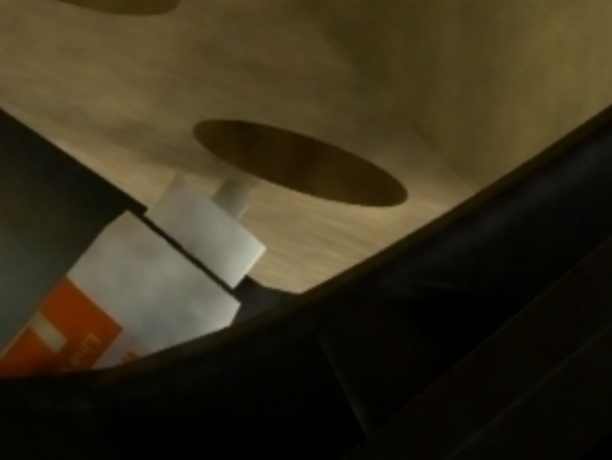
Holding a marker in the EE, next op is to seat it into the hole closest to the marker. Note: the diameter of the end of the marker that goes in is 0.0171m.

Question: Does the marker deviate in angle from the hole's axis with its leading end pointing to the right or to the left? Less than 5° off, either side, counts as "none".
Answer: right
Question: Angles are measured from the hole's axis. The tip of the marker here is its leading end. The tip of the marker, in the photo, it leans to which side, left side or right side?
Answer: right
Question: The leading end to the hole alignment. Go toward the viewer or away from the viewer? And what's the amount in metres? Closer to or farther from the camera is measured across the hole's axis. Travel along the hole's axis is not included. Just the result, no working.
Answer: toward, 0.0097 m
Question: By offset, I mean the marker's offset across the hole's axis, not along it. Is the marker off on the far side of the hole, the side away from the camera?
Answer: Yes
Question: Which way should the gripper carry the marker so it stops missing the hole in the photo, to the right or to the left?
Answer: It should carry it to the right.
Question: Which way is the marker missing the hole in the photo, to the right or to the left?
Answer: It's missing it to the left.
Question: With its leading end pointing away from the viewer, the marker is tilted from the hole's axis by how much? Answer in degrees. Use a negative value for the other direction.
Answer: -9
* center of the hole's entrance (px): (298, 164)
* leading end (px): (245, 182)
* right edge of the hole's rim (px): (406, 200)
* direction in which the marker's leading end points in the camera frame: [0.64, -0.77, 0.03]
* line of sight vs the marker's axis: 86°
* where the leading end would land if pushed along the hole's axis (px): (249, 171)
